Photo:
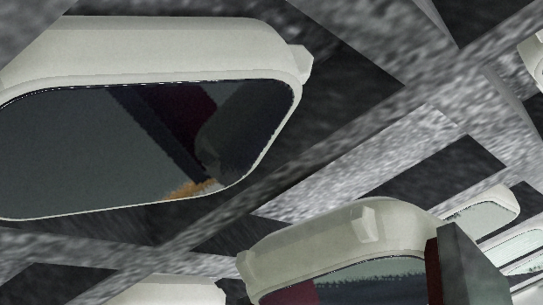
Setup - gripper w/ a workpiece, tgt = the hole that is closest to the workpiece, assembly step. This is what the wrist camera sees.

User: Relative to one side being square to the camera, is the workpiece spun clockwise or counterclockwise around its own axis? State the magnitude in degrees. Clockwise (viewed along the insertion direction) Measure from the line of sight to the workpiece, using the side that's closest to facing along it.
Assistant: Counterclockwise, 26.6°
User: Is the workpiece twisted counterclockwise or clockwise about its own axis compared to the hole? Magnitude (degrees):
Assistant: Counterclockwise, 1.7°
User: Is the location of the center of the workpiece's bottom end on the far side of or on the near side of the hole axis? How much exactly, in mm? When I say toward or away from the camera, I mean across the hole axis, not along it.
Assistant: Near side, 12 mm
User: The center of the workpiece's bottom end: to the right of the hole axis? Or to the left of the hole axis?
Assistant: Left
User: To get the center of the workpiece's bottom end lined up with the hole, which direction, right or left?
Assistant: Right
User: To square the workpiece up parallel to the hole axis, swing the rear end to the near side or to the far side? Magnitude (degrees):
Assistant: Far side, 3.1°
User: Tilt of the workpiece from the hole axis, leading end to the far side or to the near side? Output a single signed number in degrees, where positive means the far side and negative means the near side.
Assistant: +3.1
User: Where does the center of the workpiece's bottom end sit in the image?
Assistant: (363, 238)
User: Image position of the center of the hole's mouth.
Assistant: (362, 204)
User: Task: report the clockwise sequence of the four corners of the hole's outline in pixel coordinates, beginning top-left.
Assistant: (185, 251), (427, 101), (512, 164), (322, 268)
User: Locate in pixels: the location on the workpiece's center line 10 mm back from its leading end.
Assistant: (371, 283)
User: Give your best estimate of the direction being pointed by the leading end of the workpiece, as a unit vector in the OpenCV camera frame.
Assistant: [-0.16, -0.94, 0.31]
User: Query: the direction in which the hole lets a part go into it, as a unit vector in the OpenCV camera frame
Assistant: [-0.36, -0.89, 0.28]
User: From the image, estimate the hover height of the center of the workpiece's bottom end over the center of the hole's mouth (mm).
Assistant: 11 mm
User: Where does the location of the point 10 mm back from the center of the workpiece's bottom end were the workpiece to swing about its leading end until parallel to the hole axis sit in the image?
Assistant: (381, 280)
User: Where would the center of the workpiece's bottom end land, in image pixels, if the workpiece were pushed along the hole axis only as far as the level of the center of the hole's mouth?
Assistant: (344, 192)
